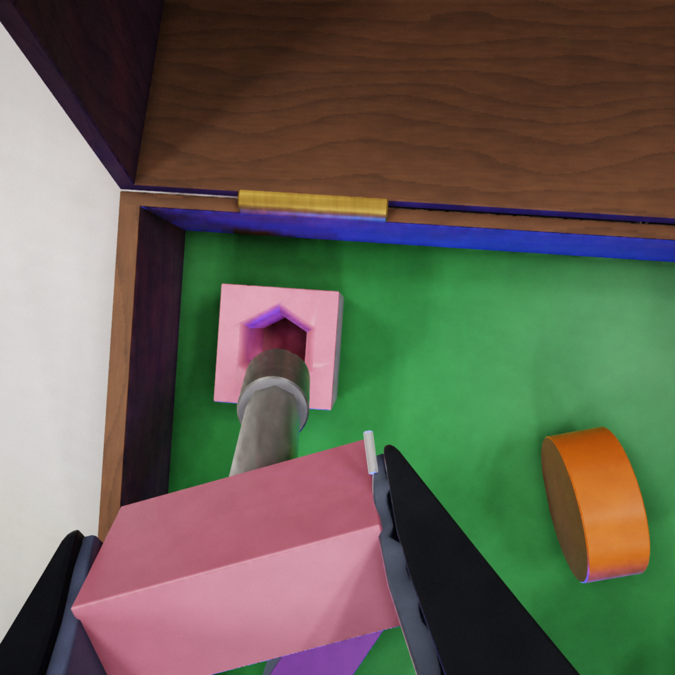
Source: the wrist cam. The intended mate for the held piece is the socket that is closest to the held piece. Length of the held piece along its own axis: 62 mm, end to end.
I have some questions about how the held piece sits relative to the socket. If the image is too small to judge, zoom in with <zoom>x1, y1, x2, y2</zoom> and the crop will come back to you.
<zoom>210, 210, 510, 510</zoom>
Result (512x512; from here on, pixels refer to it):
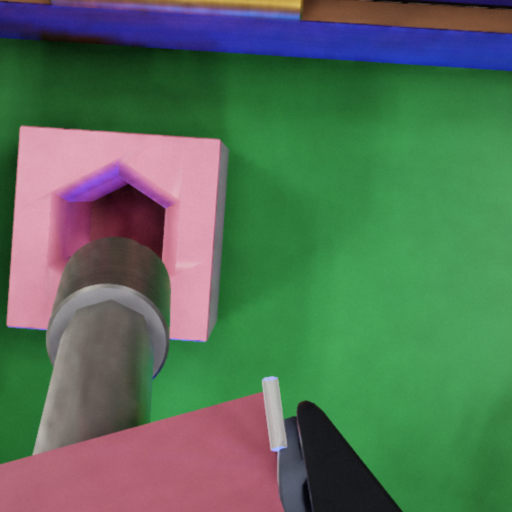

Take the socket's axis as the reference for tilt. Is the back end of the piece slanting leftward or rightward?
It slants rightward.

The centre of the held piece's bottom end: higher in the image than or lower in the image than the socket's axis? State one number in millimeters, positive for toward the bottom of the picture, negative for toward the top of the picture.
5

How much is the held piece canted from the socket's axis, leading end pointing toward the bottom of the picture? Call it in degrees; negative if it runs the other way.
-17

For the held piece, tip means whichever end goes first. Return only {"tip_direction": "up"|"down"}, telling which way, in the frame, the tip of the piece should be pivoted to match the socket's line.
{"tip_direction": "down"}
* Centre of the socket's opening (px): [113, 233]
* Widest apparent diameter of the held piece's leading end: 111 px
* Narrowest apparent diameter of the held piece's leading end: 103 px
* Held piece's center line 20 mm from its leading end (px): [103, 370]
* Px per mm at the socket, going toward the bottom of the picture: 7.8
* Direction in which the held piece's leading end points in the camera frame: [-0.03, -0.30, 0.95]
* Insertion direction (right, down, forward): [0.05, -0.01, 1.00]

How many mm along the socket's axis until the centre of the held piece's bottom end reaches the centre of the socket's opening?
Unclear when looking along the axis: probably 23 to 40 mm. A look from the side would help.
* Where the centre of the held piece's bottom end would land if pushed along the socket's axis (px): [146, 271]
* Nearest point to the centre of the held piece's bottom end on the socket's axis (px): [74, 241]
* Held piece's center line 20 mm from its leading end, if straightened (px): [85, 304]
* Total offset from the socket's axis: 6 mm
